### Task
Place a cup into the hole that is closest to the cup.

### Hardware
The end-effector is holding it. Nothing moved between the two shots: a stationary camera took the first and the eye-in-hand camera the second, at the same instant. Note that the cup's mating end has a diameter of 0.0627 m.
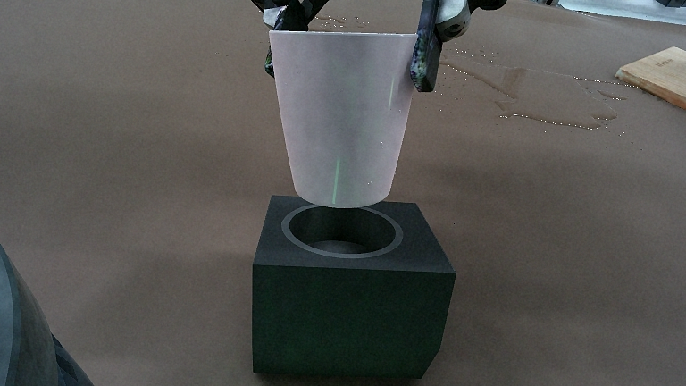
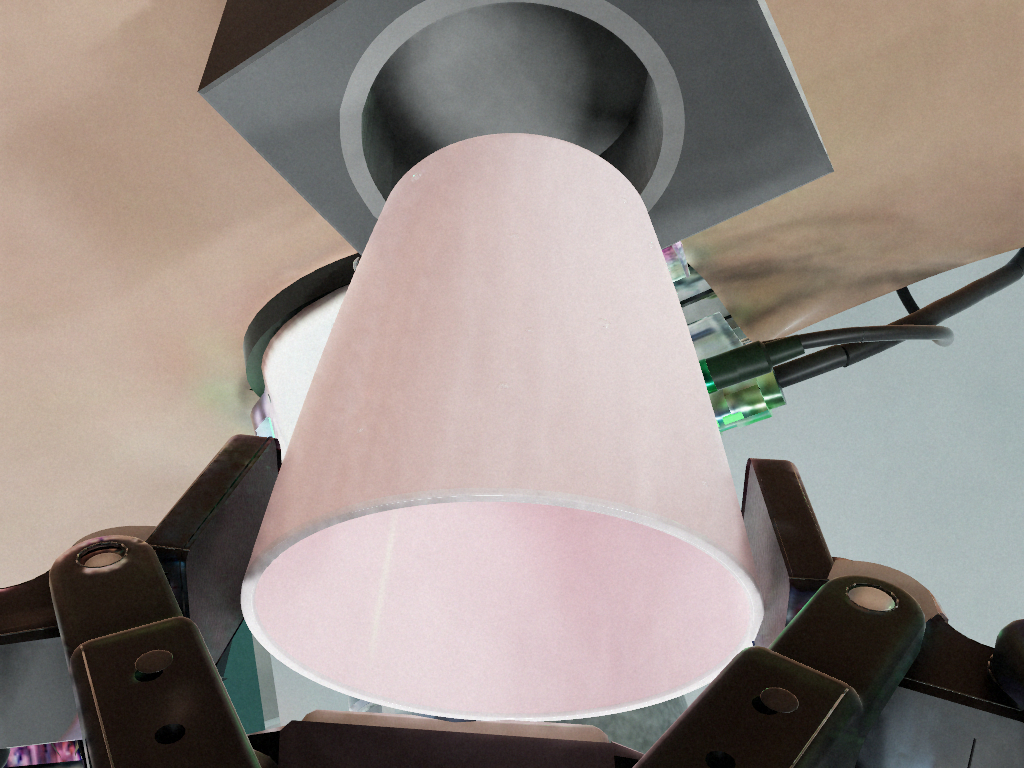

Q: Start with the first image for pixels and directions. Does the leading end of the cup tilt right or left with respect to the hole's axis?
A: right
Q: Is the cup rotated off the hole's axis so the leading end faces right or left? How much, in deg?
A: right, 4 degrees
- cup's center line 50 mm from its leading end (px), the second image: [508, 440]
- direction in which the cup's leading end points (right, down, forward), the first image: [-0.02, 0.93, 0.37]
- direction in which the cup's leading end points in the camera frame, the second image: [0.03, -0.78, 0.62]
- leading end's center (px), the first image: [342, 190]
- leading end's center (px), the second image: [515, 237]
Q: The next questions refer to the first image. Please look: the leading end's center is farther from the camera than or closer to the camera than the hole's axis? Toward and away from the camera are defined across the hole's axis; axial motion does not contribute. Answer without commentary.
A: closer
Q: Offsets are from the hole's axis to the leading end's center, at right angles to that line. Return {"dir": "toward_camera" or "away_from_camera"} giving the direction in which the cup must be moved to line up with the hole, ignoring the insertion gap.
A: {"dir": "away_from_camera"}
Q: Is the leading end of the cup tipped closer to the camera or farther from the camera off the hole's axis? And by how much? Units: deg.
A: 0 degrees
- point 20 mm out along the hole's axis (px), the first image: [345, 196]
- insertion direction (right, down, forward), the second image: [-0.03, -0.76, 0.65]
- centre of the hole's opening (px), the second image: [512, 145]
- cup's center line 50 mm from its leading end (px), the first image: [344, 102]
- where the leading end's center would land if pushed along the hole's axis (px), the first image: [338, 229]
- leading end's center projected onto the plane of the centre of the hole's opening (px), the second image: [512, 162]
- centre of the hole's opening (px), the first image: [342, 226]
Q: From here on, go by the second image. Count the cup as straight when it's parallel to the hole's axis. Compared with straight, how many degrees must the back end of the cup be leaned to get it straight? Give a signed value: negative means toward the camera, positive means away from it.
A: -2°
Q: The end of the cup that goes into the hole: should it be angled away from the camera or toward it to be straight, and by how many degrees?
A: Away from the camera, 2°
